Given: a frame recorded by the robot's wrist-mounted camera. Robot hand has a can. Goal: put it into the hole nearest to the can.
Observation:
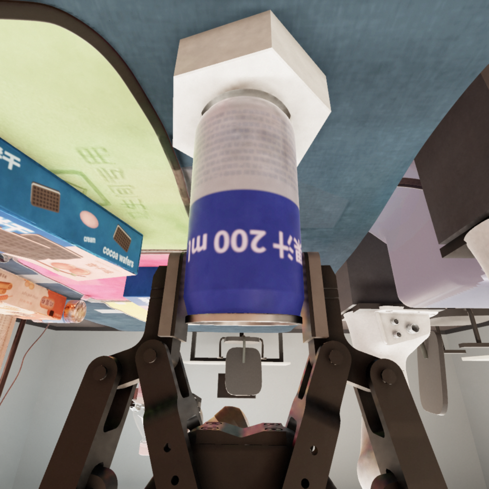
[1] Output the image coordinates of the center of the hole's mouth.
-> [245, 131]

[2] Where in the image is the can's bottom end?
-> [245, 128]

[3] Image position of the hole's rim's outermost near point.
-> [246, 88]

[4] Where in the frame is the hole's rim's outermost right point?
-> [292, 132]

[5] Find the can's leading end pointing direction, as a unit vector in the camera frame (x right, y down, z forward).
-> [0.01, -0.95, 0.30]

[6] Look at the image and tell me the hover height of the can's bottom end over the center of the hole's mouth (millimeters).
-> 6 mm

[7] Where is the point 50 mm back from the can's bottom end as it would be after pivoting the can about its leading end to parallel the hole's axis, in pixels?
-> [243, 206]

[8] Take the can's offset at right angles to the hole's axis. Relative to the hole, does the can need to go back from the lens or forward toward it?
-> Back from the lens, 7 mm.

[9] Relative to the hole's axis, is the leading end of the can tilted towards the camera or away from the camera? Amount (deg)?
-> Towards, 7°

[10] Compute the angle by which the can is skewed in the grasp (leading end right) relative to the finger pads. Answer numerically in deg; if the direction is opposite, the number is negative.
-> 0
